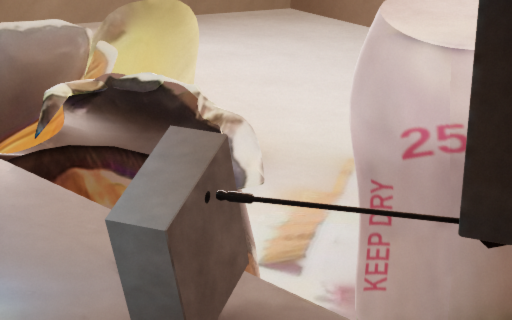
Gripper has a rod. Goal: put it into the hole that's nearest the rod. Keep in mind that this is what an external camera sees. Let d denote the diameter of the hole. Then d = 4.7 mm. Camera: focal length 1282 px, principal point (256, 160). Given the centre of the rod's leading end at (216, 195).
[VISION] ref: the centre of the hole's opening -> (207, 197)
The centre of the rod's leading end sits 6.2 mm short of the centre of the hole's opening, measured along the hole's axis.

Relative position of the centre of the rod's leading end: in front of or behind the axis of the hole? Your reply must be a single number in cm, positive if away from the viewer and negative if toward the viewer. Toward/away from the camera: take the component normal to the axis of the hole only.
-0.70
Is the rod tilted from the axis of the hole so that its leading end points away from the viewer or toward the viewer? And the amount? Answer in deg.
0 deg
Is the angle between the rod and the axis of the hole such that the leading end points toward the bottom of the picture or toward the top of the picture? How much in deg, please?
down, 3 deg
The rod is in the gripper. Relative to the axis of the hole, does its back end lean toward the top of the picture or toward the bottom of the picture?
up
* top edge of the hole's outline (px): (208, 190)
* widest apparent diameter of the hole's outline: 13 px
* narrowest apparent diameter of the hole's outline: 5 px
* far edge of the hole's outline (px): (210, 197)
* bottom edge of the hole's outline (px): (206, 203)
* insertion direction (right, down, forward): [-0.92, -0.15, 0.36]
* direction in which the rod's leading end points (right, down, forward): [-0.93, -0.09, 0.36]
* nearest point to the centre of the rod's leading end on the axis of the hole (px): (223, 200)
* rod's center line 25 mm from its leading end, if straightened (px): (281, 206)
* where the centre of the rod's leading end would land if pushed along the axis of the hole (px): (200, 192)
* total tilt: 3 deg
